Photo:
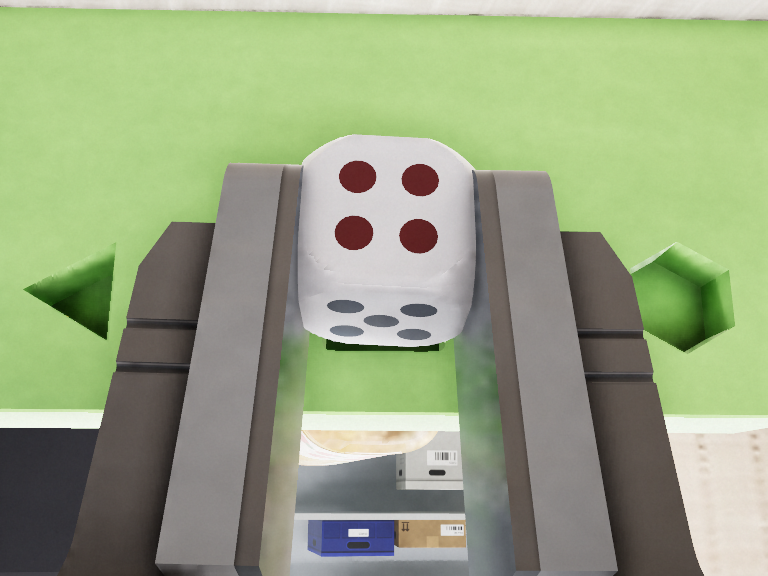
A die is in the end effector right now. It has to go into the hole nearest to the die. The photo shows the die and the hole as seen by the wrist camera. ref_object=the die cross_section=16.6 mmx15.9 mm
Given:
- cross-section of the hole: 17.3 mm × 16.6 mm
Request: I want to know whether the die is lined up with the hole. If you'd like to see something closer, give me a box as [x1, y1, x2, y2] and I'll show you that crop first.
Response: [220, 130, 600, 510]
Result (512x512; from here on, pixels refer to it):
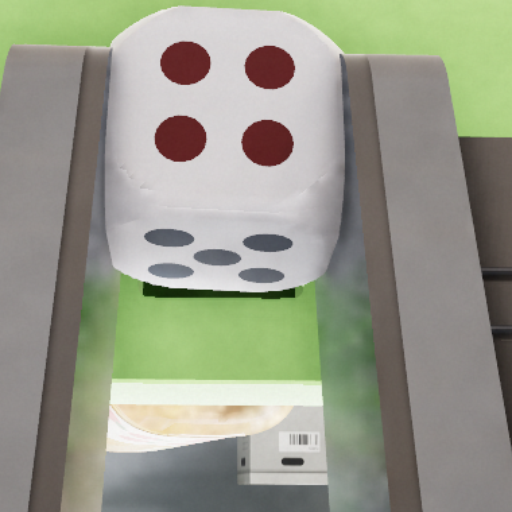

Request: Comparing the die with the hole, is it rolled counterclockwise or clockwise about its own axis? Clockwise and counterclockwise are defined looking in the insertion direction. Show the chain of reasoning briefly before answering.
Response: Across its leading end, its midline runs from (117, 195) to (320, 206)
Matched to the hole, that would run from (116, 199) to (320, 202)
So it's rolled about 2° clockwise
Answer: clockwise

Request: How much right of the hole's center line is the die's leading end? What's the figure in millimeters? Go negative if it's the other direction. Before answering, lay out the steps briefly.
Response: Leading end at (219, 200), hole at (221, 220)
Gap along the axis ≈ 24.9 mm
Pushed straight in, it lands at (214, 264)
Its miss has a component of 6.8 px left
Scale that way ≈ 9.56 px/mm
Offset = 6.8 / 9.56 = 0.7 mm
Answer: -0.7

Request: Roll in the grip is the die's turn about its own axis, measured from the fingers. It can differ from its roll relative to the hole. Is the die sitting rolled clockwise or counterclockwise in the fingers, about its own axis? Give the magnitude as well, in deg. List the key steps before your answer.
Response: Across its leading end, its midline runs from (117, 195) to (320, 206)
Square in the fingers, that would run from (116, 198) to (320, 203)
So it's rolled about 2° clockwise
Answer: 2 degrees clockwise

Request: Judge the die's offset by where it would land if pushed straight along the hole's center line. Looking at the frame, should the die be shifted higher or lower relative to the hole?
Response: Higher

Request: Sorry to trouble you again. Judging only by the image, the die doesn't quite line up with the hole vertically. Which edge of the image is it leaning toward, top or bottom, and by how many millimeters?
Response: Bottom, 4.8 mm

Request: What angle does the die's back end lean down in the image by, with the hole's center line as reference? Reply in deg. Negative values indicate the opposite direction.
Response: -8

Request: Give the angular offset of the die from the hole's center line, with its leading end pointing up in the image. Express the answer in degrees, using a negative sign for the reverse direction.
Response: -8
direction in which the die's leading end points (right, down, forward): [-0.03, 0.38, 0.92]
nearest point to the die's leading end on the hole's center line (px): (227, 145)
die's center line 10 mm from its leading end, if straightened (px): (221, 163)
